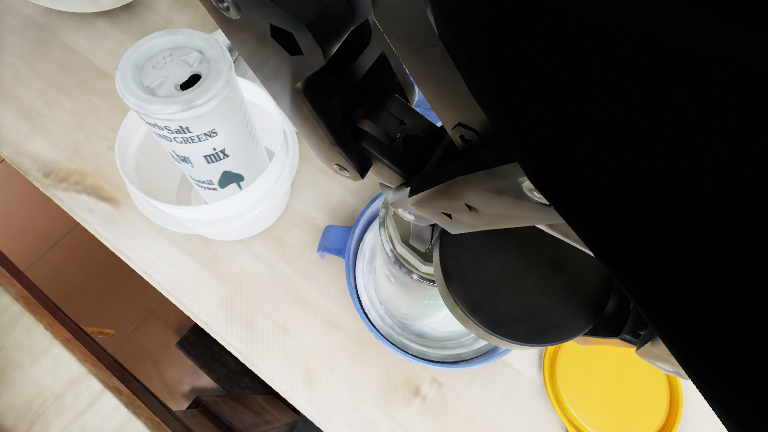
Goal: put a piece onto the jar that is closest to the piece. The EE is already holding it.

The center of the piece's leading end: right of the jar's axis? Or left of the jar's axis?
Right
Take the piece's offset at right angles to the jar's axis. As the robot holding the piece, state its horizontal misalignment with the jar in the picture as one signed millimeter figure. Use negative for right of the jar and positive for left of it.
-16 mm
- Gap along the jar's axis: 12 mm
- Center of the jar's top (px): (449, 212)
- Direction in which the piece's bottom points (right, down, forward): [-0.01, 0.34, 0.94]
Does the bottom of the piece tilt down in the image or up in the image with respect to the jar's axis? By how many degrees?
3 degrees up
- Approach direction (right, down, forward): [-0.05, 0.40, 0.92]
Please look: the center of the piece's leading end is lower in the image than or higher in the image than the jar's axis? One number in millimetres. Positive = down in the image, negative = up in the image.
+23
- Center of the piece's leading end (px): (513, 265)
